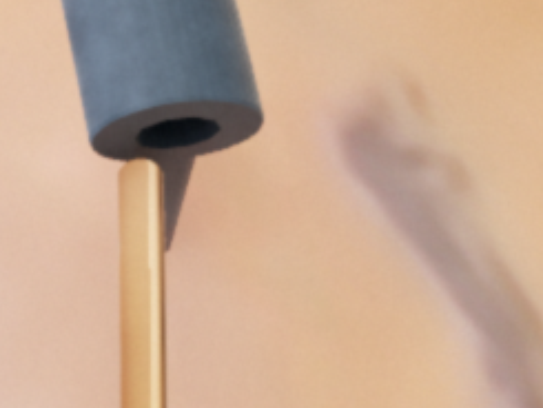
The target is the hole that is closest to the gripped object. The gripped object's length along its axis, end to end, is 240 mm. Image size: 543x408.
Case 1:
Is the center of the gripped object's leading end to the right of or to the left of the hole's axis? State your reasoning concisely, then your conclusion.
Leading end at [140, 166], hole at [177, 133]
Gap along the axis ≈ 1.8 mm
Pushed straight in, it lands at [137, 154]
Its miss has a component of 43.0 px left
Scale that way ≈ 8.1 px/mm
Offset = 43.0 / 8.1 = 5.3 mm
Final answer: left

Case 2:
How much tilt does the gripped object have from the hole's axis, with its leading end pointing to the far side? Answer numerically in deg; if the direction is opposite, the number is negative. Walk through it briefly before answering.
If it were straight, the gripped object would be seen about 71° from end-on
It's seen about 60° from end-on
Its rear end leans 71 - 60 = 11° to the near side, so its leading end points to the far side
Final answer: 11

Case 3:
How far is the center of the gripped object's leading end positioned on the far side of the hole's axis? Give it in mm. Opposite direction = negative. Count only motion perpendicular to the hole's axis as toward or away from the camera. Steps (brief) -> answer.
Leading end at [140, 166], hole at [177, 133]
Gap along the axis ≈ 1.8 mm
Pushed straight in, it lands at [137, 154]
Its miss has a component of 14.7 px to the far side
Scale that way ≈ 2.57 px/mm
Offset = 14.7 / 2.57 = 5.7 mm
Final answer: 5.7
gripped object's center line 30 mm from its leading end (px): [142, 381]
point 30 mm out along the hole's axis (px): [219, 362]
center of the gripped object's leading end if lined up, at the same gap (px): [180, 146]
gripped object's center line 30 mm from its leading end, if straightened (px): [179, 386]
